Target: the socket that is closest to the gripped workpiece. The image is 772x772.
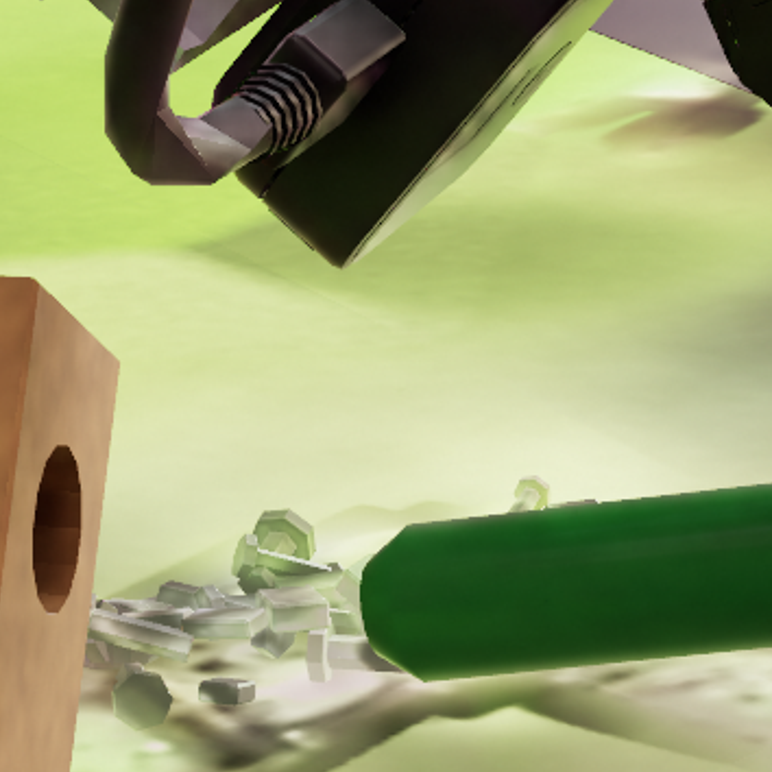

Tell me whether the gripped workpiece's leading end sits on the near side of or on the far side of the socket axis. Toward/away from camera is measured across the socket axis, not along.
Far side
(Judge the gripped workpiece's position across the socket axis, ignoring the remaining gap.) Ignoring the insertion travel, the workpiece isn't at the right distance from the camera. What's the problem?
It's too far from the camera.
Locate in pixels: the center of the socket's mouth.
(57, 529)
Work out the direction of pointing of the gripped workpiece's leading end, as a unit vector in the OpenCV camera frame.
[-0.89, 0.13, 0.43]
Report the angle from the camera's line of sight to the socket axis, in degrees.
74
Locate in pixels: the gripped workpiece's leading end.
(376, 608)
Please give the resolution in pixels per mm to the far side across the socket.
2.6
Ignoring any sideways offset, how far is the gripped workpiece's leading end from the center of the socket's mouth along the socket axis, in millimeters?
34 mm
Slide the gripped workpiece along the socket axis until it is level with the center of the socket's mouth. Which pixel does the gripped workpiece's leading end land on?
(68, 585)
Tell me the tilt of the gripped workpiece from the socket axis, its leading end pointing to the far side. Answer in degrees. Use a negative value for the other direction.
9
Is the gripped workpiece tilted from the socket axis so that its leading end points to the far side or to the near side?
Far side
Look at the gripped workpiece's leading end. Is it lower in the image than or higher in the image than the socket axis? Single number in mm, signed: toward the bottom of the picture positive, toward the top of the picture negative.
6
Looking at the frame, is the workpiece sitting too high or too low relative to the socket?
Too low
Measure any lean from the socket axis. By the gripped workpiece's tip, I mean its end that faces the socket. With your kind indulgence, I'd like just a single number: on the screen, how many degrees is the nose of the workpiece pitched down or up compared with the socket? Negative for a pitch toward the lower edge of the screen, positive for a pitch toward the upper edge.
-10°
